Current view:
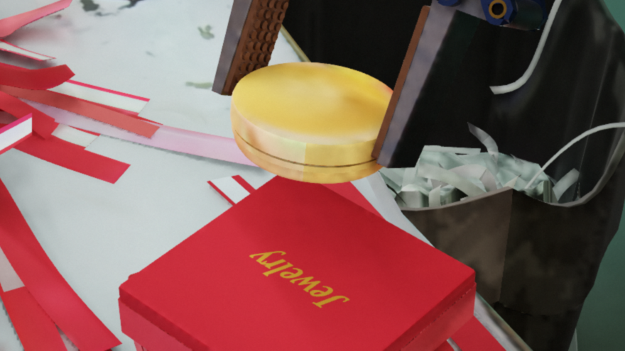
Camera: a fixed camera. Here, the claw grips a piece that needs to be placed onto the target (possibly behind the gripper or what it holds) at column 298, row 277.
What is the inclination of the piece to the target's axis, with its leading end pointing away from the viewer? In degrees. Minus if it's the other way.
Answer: -8

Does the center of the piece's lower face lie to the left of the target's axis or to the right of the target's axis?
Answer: right

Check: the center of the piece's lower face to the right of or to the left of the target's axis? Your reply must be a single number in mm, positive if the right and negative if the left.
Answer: +6

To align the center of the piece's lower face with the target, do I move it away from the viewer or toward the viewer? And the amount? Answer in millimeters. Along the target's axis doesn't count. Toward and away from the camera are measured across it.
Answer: toward, 29 mm

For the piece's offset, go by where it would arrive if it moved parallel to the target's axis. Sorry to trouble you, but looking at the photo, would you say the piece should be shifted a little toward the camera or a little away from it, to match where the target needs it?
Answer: toward

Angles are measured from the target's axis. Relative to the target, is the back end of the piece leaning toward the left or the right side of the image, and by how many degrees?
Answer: Toward the right side, 6 degrees

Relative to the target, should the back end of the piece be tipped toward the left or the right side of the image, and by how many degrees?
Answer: Toward the left side, 6 degrees

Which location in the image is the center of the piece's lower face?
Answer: (313, 142)

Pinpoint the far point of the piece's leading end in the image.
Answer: (311, 104)

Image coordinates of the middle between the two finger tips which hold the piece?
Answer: (307, 140)

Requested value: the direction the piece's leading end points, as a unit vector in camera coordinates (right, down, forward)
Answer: [-0.10, 0.86, 0.50]

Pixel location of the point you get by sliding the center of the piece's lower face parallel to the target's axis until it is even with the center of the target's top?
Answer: (313, 223)
